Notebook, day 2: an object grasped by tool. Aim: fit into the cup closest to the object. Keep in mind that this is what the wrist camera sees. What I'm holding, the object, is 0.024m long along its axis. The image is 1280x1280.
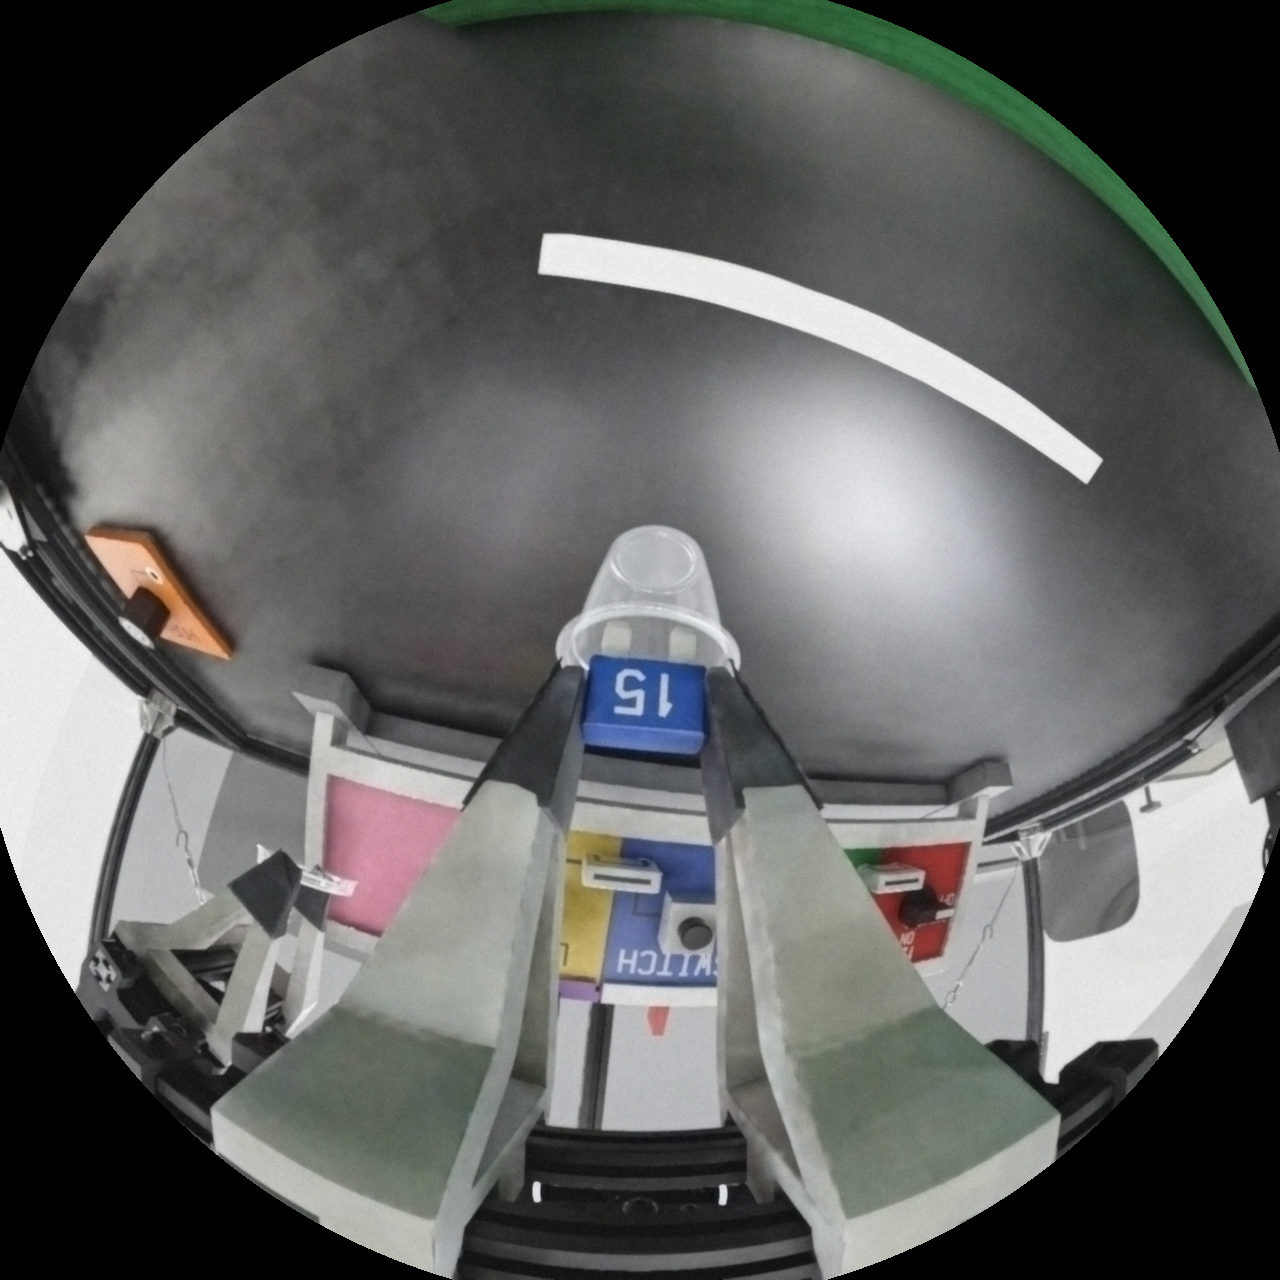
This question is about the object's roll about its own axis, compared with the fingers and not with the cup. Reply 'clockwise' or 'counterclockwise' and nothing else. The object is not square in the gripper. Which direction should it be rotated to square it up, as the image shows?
counterclockwise

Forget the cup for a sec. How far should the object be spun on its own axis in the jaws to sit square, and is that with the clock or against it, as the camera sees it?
2.7 degrees against the clock

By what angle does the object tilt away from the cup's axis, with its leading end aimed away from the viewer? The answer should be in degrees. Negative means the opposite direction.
0.1

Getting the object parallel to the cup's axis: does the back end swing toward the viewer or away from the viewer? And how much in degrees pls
Away, 0.1 deg

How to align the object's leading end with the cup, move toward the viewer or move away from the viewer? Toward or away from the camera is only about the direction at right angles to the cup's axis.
Away

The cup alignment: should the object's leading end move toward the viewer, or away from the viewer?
Away

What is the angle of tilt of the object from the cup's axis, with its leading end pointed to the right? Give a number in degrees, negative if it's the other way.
-0.5

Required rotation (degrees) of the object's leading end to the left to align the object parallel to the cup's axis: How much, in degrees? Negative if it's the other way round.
-0.5

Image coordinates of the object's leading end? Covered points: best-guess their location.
(651,623)

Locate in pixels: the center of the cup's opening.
(647,666)

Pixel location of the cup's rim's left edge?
(568,659)

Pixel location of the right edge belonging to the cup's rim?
(725,672)

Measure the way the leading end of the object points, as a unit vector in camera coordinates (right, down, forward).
[0.08, -0.81, 0.58]

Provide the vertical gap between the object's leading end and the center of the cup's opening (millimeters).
5 mm

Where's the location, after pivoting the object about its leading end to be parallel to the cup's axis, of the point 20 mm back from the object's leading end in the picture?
(642,720)

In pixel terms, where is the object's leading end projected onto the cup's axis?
(645,685)

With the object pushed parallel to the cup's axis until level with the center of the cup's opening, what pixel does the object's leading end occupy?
(653,602)

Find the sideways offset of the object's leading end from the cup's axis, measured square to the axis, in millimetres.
23 mm
